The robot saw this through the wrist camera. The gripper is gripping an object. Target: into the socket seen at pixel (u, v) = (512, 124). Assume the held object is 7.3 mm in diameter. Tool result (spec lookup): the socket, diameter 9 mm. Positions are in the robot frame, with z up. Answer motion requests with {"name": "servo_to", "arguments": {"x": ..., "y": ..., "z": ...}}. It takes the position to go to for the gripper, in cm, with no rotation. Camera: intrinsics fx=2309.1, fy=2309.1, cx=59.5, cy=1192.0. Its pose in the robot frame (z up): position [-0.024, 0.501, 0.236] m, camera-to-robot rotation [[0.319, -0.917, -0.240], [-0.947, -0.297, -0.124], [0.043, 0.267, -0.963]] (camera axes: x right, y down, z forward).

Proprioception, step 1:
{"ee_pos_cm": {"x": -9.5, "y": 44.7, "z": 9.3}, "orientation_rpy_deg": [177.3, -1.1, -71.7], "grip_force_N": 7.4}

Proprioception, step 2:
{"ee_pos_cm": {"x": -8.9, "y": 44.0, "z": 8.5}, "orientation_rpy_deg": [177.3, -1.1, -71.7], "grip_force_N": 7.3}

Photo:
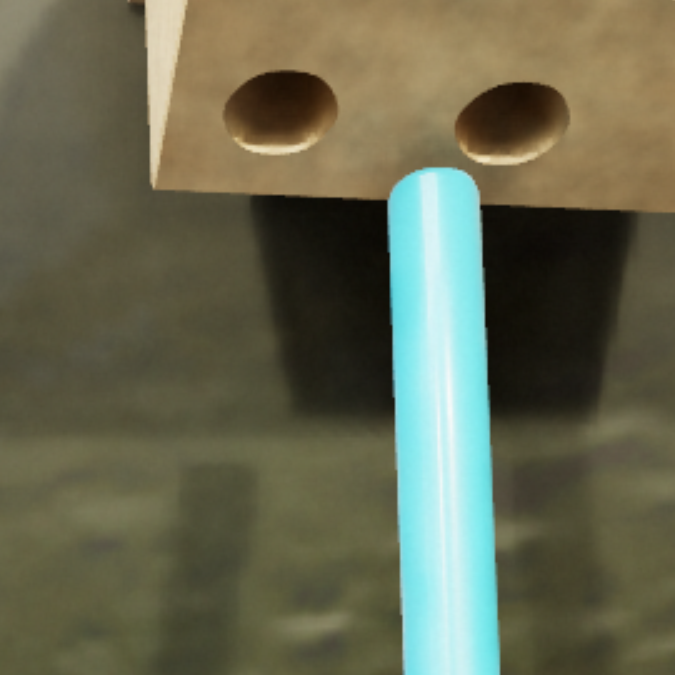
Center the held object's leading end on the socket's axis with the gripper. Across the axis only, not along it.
{"name": "servo_to", "arguments": {"x": -8.5, "y": 43.6, "z": 8.9}}
